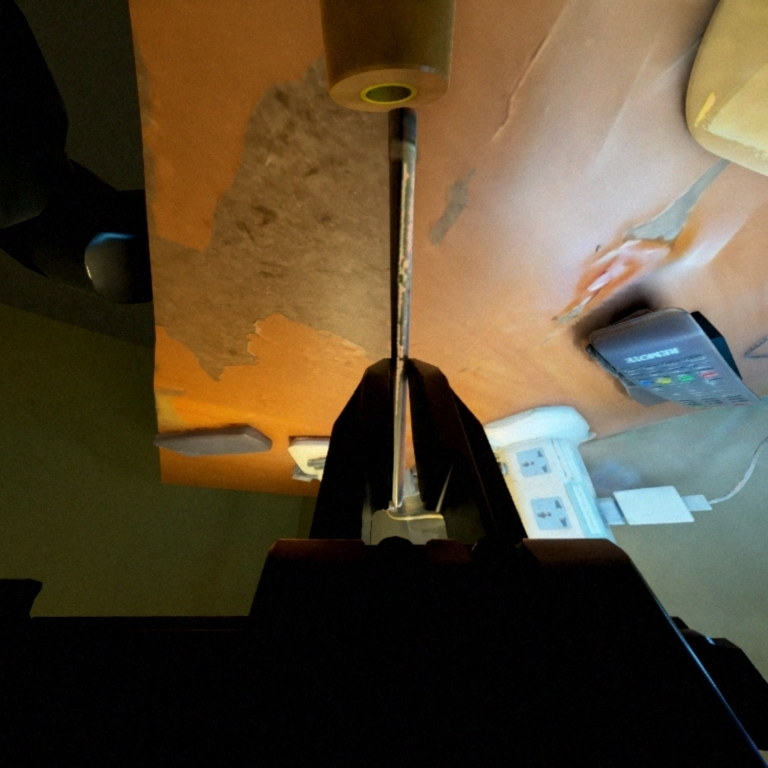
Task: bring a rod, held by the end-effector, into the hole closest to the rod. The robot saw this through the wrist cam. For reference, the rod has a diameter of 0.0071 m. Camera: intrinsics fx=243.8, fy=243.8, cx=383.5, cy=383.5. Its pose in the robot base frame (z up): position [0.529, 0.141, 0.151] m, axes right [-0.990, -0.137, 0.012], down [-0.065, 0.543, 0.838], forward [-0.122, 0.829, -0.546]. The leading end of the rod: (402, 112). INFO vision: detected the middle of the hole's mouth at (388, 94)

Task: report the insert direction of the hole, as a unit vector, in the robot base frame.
[0.16, -0.92, -0.35]
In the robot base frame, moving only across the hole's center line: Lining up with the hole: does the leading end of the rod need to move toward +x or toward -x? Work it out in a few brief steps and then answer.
Move to the right ≈ -3.3 mm, along [-0.98, -0.18, 0.04]
Move away from the viewer ≈ 2.7 mm, along [-0.10, 0.33, -0.94]
x: -3.3 × -0.98 + 2.7 × -0.1 = 3.0 mm
Answer: +x
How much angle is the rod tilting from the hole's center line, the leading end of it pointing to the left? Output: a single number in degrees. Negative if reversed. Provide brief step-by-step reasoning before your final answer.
Leading end at (402, 112)
50 mm back along its center line: (400, 316)
If it were straight, that would be at (401, 314)
The difference has a component of 1.2 px to the left
At about 2.79 px/mm, that's 1.2 / 2.79 = 0.4 mm
Its tail end leans asin(0.4 / 50) = 0° that way
Answer: 0
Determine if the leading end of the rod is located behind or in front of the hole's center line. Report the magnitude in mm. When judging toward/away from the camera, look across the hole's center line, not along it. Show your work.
Leading end at (402, 112), hole at (388, 94)
Gap along the axis ≈ 3.7 mm
Pushed straight in, it lands at (402, 89)
Its miss has a component of 4.2 px toward the viewer
Scale that way ≈ 1.53 px/mm
Offset = 4.2 / 1.53 = 2.7 mm
Answer: In front, 2.7 mm
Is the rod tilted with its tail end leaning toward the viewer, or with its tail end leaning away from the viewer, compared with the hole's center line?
Toward
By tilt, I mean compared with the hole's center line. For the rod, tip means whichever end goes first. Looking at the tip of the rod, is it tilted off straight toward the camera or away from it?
Away
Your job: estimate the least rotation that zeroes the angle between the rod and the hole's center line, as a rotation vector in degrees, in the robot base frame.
[-2, -1, 1]
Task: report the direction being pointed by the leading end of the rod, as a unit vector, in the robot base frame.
[0.15, -0.91, -0.38]
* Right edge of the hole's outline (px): (411, 92)
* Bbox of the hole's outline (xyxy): [365, 85, 411, 102]
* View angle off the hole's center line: 77°
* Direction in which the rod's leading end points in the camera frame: [-0.03, -0.82, -0.56]
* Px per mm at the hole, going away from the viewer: 1.5
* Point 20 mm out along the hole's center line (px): (390, 198)
